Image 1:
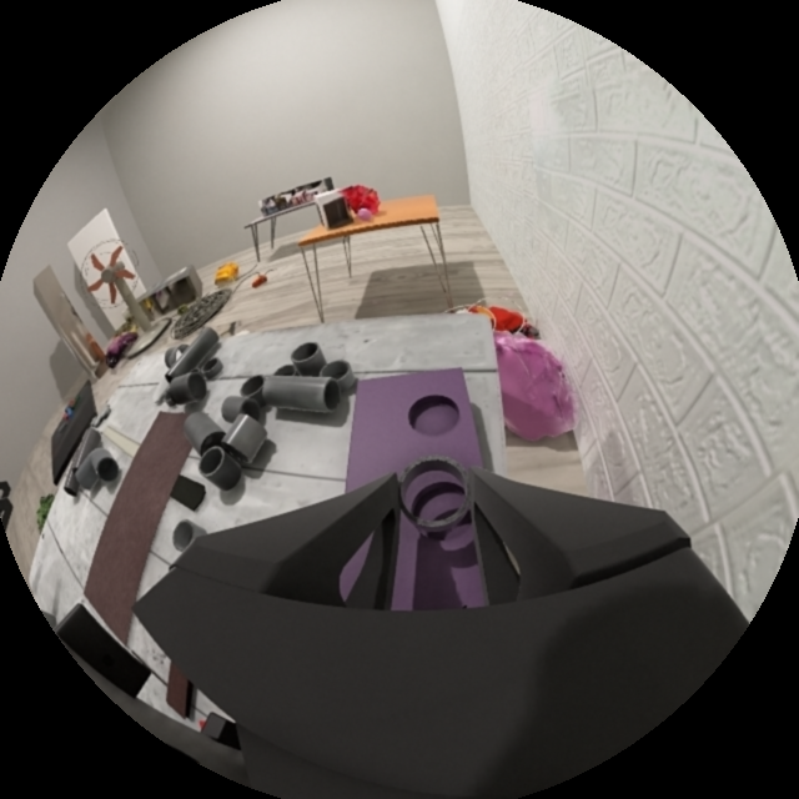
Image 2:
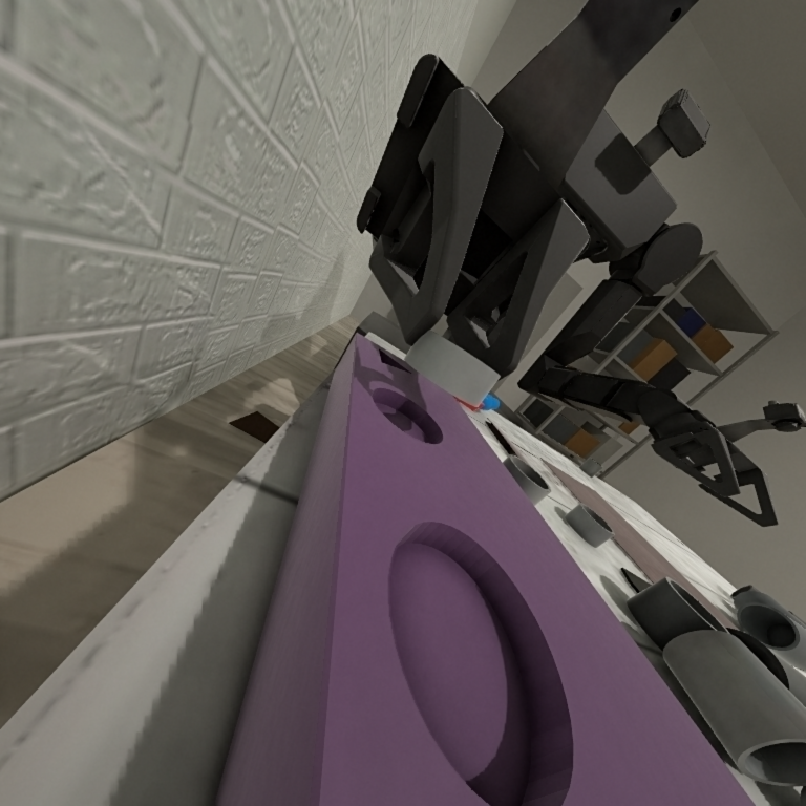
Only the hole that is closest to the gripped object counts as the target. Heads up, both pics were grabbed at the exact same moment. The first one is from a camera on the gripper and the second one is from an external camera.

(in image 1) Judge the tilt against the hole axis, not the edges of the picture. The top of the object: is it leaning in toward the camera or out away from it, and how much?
In toward the camera, 5 degrees
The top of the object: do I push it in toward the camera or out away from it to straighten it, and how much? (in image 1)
Out away from the camera, 5 degrees
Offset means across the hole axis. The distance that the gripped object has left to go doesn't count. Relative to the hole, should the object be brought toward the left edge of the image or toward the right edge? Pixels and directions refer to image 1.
It should be brought toward the right edge.
